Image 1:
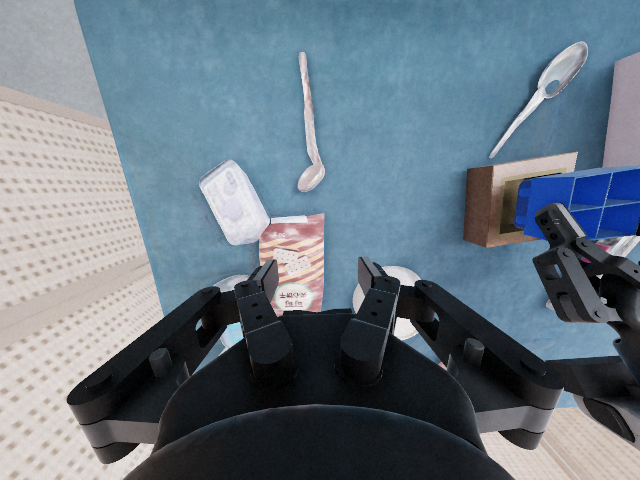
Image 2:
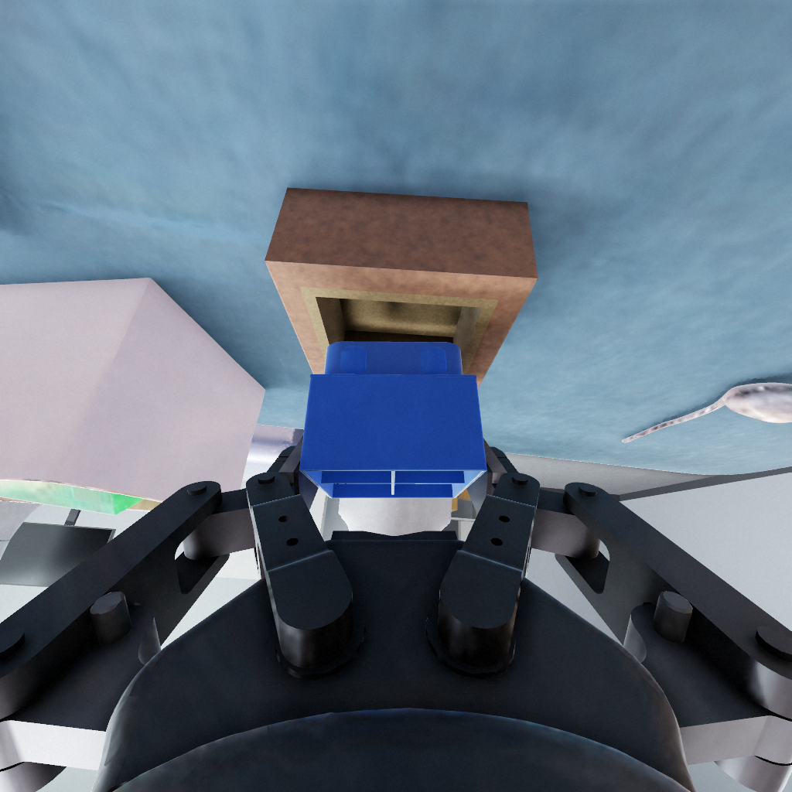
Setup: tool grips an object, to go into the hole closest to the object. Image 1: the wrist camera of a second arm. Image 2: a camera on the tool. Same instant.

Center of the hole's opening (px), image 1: [529, 204]
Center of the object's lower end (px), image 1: [542, 201]
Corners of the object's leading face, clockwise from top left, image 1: [519, 180], [574, 172], [564, 221], [512, 228]
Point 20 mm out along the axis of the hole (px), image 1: [548, 206]
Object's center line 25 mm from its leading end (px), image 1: [567, 203]
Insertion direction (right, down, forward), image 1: [-0.01, -0.27, 0.96]
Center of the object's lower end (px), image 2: [393, 374]
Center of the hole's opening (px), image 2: [396, 347]
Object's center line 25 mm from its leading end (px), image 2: [393, 422]
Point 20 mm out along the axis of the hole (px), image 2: [394, 383]
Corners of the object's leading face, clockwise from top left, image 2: [323, 340], [463, 341], [444, 399], [342, 399]
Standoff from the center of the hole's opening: 13 mm
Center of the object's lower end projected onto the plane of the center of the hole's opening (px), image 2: [395, 352]
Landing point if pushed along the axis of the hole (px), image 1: [530, 201]

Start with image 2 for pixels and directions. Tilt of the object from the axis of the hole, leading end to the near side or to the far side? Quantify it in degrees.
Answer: 0°

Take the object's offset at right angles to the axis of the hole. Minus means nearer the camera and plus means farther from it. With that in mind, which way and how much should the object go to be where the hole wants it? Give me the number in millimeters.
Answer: -4 mm

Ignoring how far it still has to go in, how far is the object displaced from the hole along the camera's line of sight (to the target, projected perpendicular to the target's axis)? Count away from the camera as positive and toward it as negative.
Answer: +4 mm

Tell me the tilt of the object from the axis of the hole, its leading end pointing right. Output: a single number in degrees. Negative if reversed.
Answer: -4

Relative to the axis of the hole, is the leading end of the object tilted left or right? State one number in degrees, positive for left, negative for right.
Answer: 4
